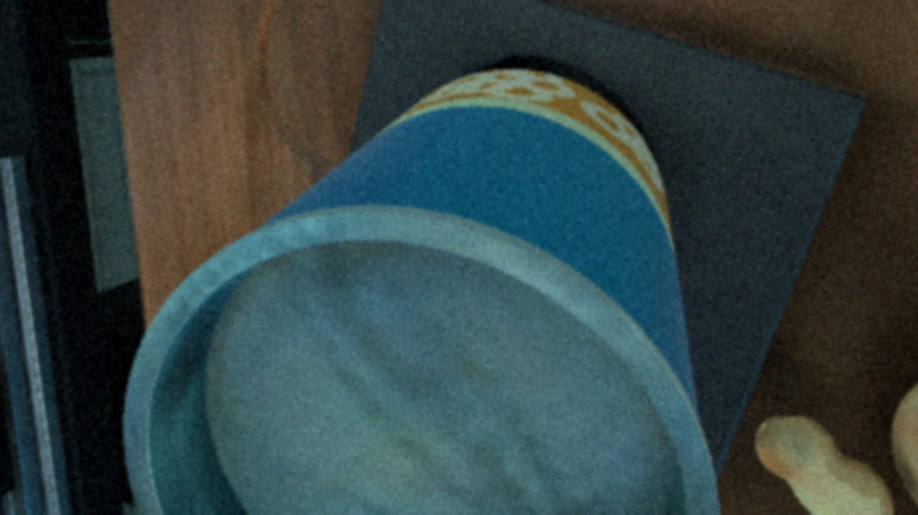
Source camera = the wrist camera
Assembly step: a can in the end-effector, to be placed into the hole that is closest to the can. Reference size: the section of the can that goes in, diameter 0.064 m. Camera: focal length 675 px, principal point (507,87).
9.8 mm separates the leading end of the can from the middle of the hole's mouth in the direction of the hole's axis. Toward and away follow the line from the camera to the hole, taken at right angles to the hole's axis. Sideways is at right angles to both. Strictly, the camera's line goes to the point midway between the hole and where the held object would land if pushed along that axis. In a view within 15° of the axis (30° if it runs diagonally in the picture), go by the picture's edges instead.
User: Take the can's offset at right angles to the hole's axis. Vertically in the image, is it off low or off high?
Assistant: Low

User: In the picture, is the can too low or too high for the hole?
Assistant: It's too low in the picture.

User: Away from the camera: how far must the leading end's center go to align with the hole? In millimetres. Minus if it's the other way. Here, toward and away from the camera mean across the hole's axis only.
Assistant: 1

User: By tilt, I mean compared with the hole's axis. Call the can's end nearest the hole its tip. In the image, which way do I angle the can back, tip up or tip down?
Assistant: Tip down

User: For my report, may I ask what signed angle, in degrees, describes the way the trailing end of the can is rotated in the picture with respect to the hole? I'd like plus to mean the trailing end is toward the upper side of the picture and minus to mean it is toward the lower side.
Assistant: -14°

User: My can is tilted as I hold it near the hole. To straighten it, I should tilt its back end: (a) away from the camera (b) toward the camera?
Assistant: a
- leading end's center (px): (516,213)
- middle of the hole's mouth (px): (524,195)
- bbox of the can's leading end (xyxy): [375, 68, 667, 345]
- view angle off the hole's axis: 28°
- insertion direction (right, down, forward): [0.43, -0.09, 0.90]
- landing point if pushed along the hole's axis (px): (533,202)
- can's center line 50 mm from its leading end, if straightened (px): (377,300)
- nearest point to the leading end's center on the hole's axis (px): (506,205)
